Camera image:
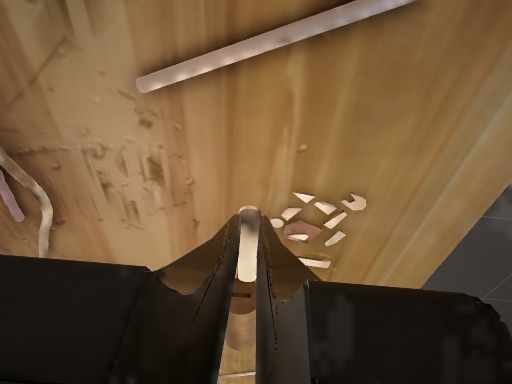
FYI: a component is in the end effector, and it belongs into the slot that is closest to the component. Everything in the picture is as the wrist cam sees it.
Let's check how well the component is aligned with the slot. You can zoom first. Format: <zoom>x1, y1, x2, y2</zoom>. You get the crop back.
<zoom>190, 230, 290, 330</zoom>
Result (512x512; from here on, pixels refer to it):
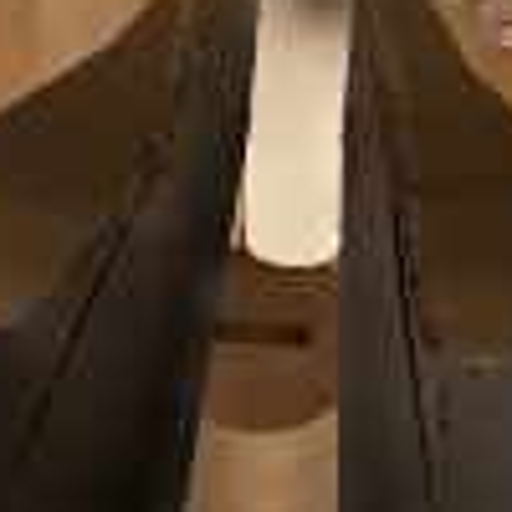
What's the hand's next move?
Move the component 2.9 mm left and 2.1 mm towards the camera. Then slide it straight in.
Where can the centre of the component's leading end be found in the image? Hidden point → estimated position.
(291, 258)
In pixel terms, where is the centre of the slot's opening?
(262, 333)
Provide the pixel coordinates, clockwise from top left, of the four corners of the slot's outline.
(216, 318), (311, 326), (309, 348), (213, 341)
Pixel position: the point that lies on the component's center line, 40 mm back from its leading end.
(303, 30)
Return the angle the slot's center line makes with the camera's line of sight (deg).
27°
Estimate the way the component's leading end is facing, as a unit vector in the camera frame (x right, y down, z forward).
[-0.05, 0.70, 0.71]
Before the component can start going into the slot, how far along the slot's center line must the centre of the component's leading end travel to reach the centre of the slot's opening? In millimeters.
12.8 mm
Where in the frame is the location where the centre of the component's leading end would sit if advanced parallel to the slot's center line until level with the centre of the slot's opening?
(289, 317)
